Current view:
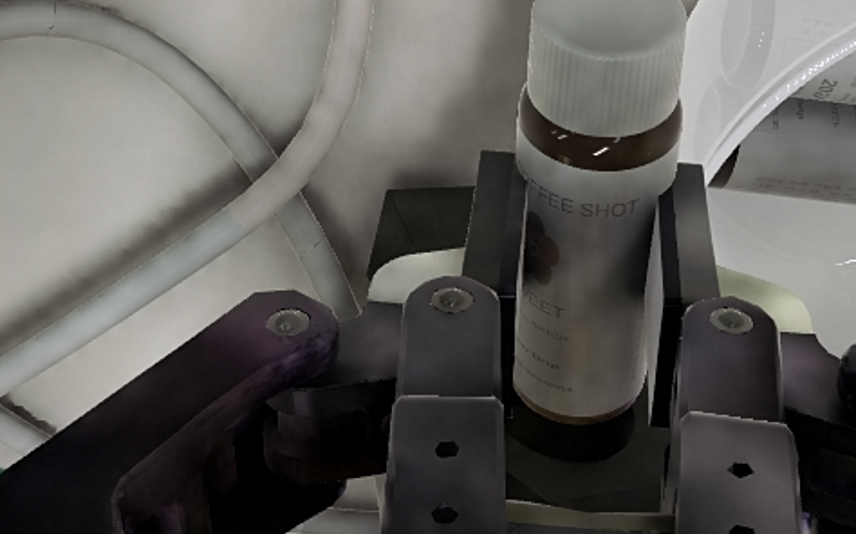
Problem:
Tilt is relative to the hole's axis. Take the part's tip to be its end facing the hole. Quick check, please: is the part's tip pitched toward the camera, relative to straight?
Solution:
No
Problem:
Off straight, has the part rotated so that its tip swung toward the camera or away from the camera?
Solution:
Away from the camera
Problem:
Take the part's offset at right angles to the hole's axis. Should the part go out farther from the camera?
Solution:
Yes
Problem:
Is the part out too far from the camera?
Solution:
No
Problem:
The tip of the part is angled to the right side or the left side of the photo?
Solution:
It is angled to the right side.
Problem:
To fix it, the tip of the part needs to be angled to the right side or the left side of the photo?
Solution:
It needs to be angled to the left side.
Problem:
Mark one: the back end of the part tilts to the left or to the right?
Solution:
left
